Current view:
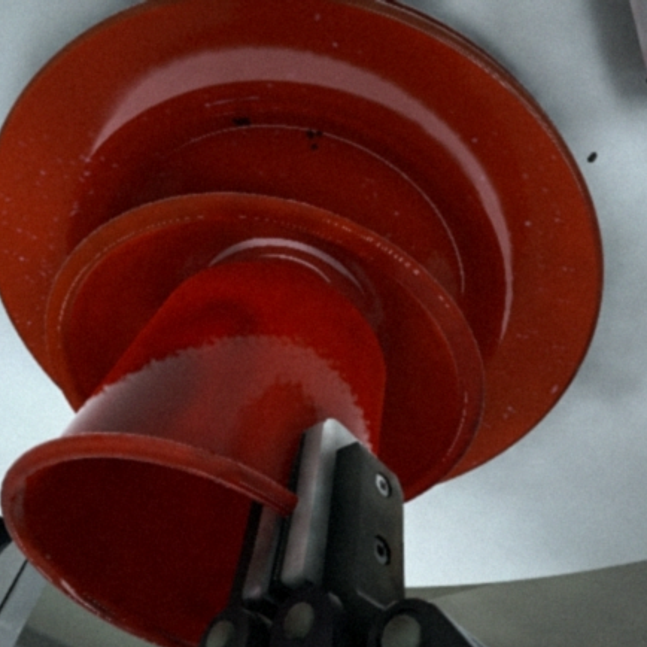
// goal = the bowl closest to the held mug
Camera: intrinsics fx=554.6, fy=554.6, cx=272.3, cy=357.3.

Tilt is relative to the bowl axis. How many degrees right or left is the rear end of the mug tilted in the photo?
4° left.

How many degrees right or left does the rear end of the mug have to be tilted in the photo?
4° right.

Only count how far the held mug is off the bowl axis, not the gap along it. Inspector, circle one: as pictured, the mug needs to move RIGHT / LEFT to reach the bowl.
Left

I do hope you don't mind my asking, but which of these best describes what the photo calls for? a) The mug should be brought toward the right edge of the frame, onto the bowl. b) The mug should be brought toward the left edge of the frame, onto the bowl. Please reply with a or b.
b

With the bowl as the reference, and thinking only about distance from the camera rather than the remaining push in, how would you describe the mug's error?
Closer to the camera than the target

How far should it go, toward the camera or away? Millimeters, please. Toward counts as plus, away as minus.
-27 mm

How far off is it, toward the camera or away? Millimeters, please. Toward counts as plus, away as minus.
+27 mm
